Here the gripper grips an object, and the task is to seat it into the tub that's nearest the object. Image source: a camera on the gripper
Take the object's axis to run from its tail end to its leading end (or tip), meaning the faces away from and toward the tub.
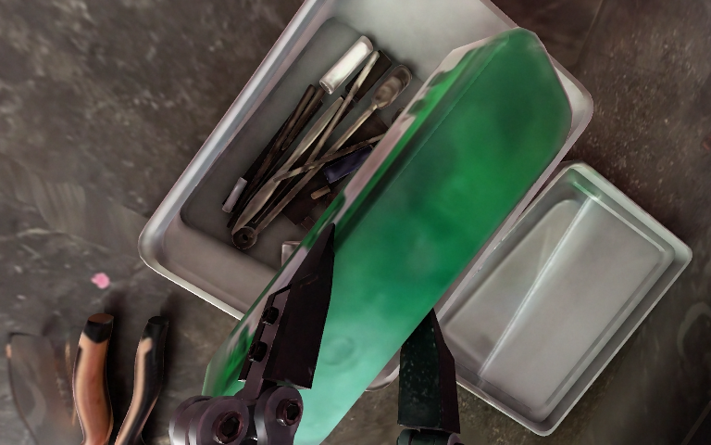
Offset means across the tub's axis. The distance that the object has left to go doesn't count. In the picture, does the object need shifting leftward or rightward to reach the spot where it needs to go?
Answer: It needs shifting rightward.

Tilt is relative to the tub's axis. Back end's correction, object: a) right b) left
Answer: b

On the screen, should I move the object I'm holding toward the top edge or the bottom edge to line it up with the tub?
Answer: top

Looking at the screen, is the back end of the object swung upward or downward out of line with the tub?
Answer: downward
